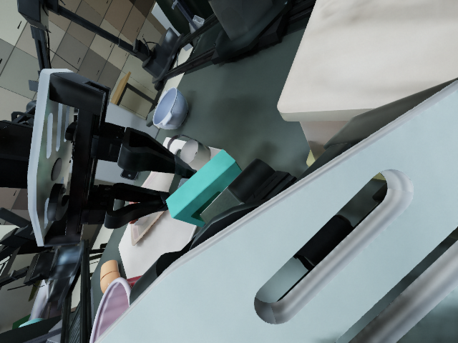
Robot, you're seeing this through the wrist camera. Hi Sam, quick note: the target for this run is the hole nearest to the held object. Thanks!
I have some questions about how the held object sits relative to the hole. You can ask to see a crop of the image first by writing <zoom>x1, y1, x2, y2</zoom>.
<zoom>160, 160, 280, 280</zoom>
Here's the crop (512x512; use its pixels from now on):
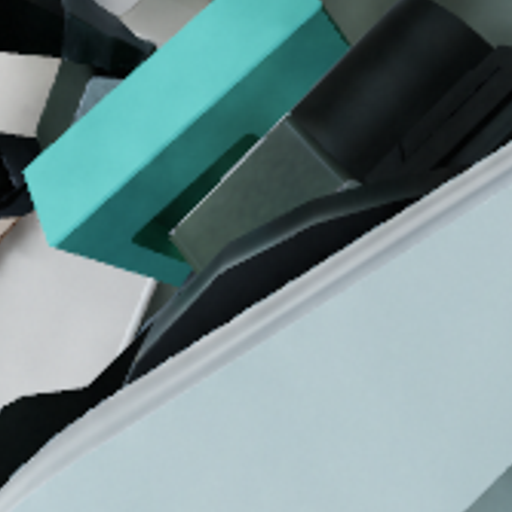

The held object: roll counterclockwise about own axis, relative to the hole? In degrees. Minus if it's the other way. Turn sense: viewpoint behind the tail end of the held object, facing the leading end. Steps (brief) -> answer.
Across its leading end, its midline runs from [201, 234] to [308, 123]
Matched to the hole, that would run from [199, 234] to [309, 124]
So it's rolled about 3° counterclockwise
Answer: 3

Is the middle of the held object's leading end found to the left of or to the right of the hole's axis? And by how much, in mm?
right, 9.3 mm

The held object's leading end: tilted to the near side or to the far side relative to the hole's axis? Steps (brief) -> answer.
Leading end at [255, 178]
10 mm back along its center line: [281, 209]
If it were straight, that would be at [276, 209]
The difference has a component of 4.9 px to the far side
At about 2.16 px/mm, that's 4.9 / 2.16 = 2.3 mm
Its tail end leans asin(2.3 / 10) = 13° that way, so its leading end points to the near side
Answer: near side

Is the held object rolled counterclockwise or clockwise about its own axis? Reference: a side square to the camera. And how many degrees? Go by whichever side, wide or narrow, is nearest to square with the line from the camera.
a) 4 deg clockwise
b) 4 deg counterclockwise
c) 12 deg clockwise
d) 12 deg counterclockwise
d

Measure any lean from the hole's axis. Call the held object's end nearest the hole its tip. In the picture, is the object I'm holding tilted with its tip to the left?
Yes

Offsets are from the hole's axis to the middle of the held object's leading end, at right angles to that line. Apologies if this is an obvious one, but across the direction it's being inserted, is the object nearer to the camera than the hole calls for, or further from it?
nearer

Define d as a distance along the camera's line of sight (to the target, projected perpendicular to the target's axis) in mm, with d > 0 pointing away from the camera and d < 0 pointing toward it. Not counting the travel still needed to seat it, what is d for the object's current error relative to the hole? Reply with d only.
-18.1
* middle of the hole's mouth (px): [230, 208]
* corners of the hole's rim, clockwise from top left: [126, 241], [249, 130], [314, 182], [213, 273]
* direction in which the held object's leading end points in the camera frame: [-0.65, -0.62, 0.43]
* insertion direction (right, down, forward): [-0.53, -0.56, 0.64]
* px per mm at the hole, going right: 3.8
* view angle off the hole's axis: 58 deg
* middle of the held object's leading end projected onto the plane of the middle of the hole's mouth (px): [238, 155]
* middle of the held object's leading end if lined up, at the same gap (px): [244, 232]
